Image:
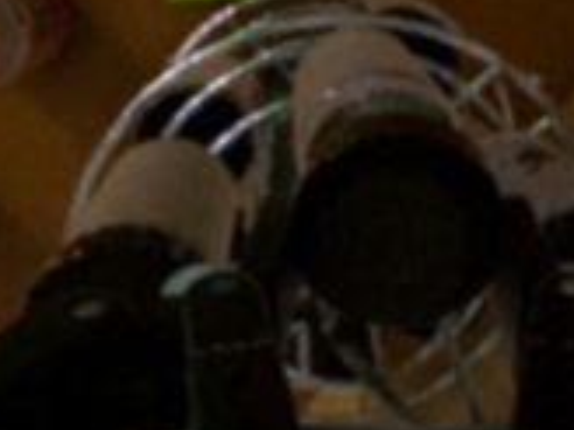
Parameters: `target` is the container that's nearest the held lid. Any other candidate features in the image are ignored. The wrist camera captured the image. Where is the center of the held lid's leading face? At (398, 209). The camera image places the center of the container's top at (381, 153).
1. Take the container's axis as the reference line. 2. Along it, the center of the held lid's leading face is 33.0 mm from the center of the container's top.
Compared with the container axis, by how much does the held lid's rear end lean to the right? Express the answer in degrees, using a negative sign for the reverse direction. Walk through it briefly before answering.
Leading end at (398, 209)
10 mm back along its center line: (398, 231)
If it were straight, that would be at (404, 227)
The difference has a component of 7.0 px to the left
At about 4.94 px/mm, that's 7.0 / 4.94 = 1.4 mm
Its rear end leans asin(1.4 / 10) = 8° that way, so its leading end points to the right
Answer: -8
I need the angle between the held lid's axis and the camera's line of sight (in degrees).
27
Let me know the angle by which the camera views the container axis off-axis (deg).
19
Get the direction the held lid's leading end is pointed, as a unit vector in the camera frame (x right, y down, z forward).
[-0.04, -0.38, 0.92]
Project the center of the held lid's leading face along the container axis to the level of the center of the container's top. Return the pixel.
(381, 161)
